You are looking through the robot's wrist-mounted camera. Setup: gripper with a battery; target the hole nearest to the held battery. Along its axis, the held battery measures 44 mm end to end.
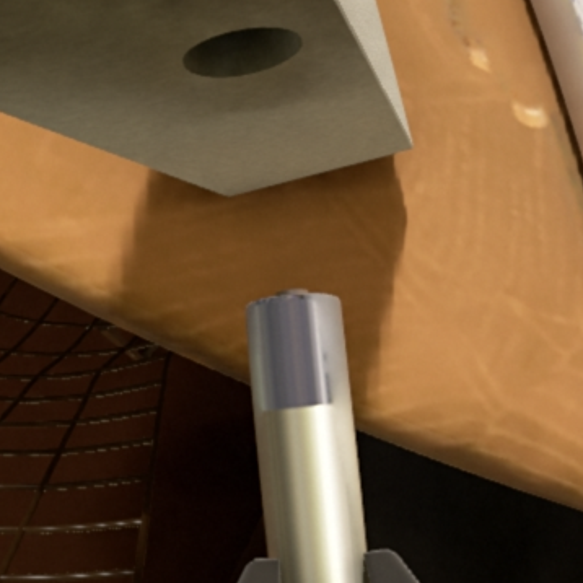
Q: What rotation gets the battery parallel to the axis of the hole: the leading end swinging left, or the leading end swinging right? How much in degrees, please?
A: left, 7°

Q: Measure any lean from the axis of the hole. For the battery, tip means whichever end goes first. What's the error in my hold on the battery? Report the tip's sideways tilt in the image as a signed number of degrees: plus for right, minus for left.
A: 7°

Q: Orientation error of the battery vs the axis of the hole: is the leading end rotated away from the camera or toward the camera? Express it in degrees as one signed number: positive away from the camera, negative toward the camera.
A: +8

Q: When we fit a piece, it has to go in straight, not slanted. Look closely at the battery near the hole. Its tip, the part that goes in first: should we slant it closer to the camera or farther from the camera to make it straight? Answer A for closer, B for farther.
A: A
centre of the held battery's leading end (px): (291, 291)
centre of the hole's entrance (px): (242, 53)
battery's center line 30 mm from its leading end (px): (318, 566)
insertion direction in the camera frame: [-0.21, -0.96, 0.16]
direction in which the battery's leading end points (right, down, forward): [-0.10, -0.95, 0.29]
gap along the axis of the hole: 28 mm
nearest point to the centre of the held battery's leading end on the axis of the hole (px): (291, 291)
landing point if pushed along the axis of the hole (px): (243, 54)
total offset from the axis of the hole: 0 mm
